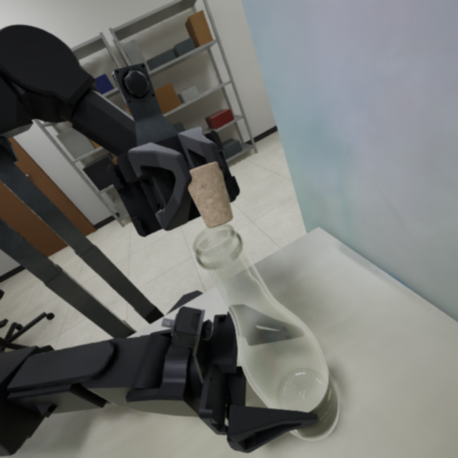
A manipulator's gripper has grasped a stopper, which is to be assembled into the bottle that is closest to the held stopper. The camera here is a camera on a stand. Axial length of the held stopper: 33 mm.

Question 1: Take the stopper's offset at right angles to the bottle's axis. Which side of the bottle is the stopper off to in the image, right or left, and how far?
Right, 8.3 mm
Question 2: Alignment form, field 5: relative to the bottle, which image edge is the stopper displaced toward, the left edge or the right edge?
Right edge
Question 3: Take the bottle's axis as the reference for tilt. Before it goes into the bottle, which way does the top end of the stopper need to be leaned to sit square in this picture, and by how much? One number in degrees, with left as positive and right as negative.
8°
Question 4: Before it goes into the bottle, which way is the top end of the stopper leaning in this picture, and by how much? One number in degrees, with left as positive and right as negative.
-8°
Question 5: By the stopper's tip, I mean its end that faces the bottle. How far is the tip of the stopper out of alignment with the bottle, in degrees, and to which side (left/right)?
8 degrees, left
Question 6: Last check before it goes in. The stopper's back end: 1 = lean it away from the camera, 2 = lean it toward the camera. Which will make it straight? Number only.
2
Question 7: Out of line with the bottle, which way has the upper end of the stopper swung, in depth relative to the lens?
Away from the lens
